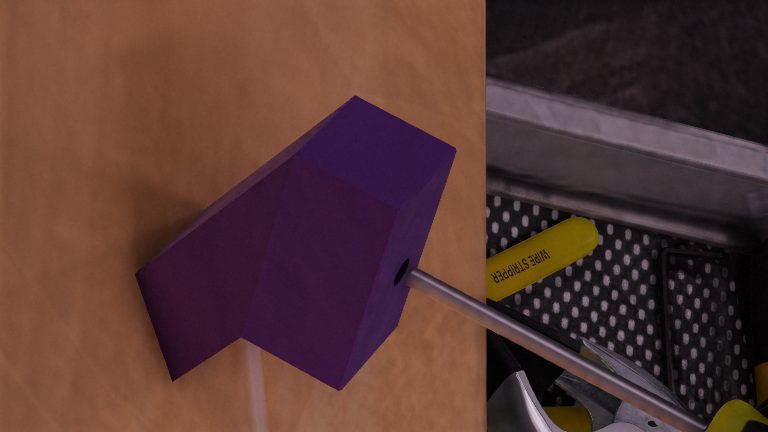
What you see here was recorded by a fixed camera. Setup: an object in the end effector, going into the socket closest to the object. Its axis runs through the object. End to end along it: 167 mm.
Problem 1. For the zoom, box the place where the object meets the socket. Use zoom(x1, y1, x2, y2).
zoom(360, 210, 510, 360)
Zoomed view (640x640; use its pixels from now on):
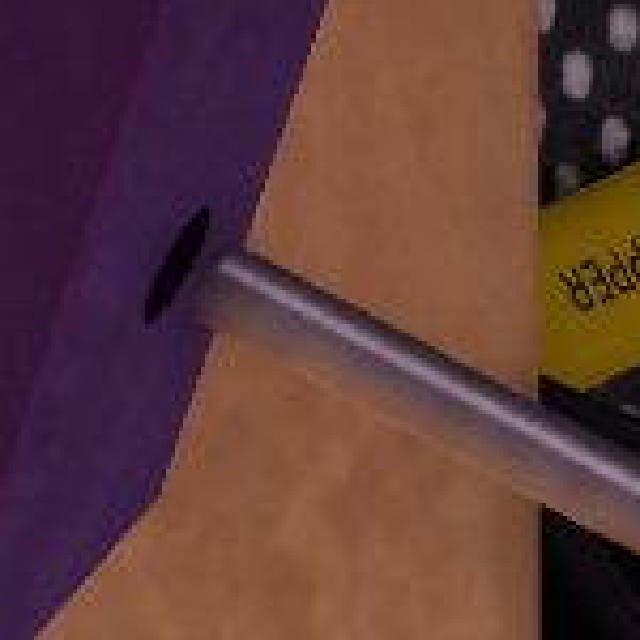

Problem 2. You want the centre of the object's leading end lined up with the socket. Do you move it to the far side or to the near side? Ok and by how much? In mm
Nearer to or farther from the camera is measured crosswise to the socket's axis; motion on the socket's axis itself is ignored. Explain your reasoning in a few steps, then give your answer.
Leading end at (204, 274), socket at (177, 265)
Gap along the axis ≈ 3.0 mm
Pushed straight in, it lands at (156, 249)
Its miss has a component of 25.5 px to the near side
Scale that way ≈ 3.74 px/mm
Offset = 25.5 / 3.74 = 6.8 mm
=> 6.8 mm to the far side

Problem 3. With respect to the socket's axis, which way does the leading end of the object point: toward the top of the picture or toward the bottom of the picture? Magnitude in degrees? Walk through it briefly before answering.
Leading end at (204, 274)
20 mm back along its center line: (524, 443)
If it were straight, that would be at (524, 446)
The difference has a component of 3.2 px toward the top of the picture
At about 18.53 px/mm, that's 3.2 / 18.53 = 0.2 mm
Its back end leans asin(0.2 / 20) = 1° that way, so its leading end points toward the bottom of the picture
=> 1° down

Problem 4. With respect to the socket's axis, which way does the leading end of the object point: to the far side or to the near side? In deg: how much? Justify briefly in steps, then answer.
Leading end at (204, 274)
20 mm back along its center line: (524, 443)
If it were straight, that would be at (524, 446)
The difference has a component of 1.6 px to the near side
At about 3.17 px/mm, that's 1.6 / 3.17 = 0.5 mm
Its back end leans asin(0.5 / 20) = 1° that way, so its leading end points to the far side
=> 1° to the far side
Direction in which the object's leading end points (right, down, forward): [-0.86, -0.45, 0.24]
